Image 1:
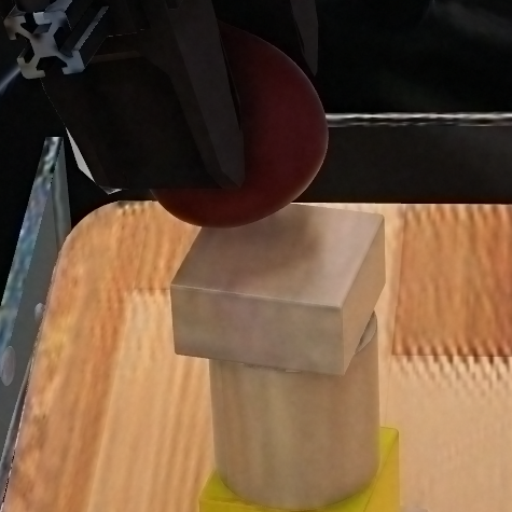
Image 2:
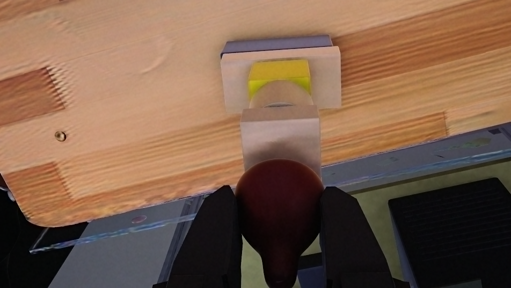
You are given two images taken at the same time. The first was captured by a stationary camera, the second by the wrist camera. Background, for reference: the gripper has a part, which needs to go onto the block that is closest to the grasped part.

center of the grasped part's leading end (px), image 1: [259, 194]
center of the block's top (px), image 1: [278, 247]
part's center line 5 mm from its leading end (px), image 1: [246, 169]
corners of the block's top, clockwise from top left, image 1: [218, 191], [386, 211], [341, 306], [167, 284]
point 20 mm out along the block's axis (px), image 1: [274, 146]
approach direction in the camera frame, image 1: [0.04, 0.84, 0.55]
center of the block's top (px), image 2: [281, 157]
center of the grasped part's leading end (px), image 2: [279, 177]
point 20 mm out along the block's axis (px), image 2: [281, 183]
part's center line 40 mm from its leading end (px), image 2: [280, 279]
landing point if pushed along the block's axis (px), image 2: [279, 165]
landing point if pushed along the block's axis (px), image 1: [261, 242]
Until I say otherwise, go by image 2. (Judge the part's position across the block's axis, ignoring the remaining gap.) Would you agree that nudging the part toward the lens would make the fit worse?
No
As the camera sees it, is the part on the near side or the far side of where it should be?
the far side
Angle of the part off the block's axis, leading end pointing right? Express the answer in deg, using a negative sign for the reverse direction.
-1.3
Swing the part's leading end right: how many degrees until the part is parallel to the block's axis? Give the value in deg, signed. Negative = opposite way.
1.3
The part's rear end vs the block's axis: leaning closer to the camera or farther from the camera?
farther
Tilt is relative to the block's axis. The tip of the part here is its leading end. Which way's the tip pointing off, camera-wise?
Toward the camera.
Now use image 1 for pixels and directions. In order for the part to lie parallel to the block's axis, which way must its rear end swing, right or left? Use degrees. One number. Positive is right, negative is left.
21.7
